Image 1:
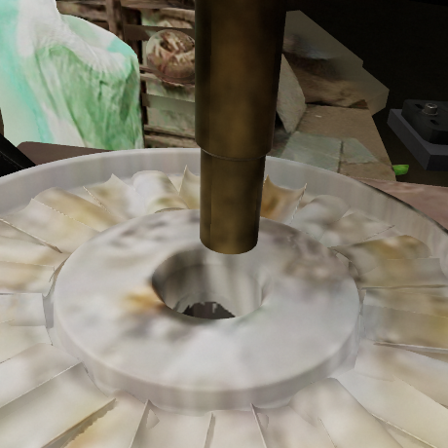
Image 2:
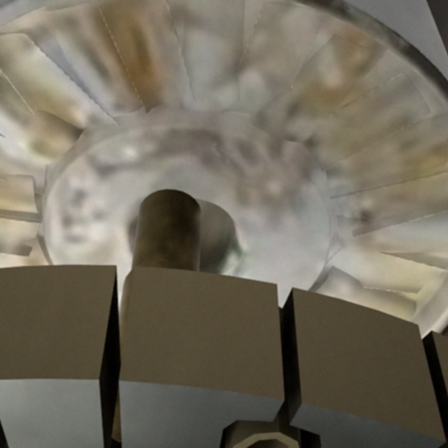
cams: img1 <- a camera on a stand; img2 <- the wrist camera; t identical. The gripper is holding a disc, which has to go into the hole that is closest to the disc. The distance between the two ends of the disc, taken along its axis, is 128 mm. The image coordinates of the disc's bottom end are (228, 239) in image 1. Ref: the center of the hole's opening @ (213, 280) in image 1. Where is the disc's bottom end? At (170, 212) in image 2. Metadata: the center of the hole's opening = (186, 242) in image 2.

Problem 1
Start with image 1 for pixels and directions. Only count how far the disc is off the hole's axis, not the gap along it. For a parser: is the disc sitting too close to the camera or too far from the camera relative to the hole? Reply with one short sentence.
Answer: It is too far from the camera.

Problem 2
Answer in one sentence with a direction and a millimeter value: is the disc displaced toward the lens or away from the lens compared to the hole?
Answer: It is displaced 12 mm away from the lens.

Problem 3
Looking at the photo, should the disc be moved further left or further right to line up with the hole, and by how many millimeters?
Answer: Further left, 3 mm

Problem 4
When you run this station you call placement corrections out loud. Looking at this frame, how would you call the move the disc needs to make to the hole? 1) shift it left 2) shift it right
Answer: 1

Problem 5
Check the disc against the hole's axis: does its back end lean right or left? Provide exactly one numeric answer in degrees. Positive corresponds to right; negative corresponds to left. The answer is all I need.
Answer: 1

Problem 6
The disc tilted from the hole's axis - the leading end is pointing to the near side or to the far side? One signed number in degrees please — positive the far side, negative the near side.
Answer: 0
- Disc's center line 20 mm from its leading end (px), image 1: (233, 152)
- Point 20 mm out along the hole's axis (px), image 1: (214, 193)
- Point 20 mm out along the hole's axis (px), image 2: (180, 310)
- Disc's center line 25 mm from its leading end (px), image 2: (162, 300)
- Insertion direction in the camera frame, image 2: [0.04, -0.62, 0.78]
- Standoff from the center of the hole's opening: 3 mm
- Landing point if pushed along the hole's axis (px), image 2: (171, 201)
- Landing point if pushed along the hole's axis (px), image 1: (228, 251)

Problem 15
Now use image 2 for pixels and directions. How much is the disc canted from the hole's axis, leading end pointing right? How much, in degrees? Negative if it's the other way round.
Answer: -1
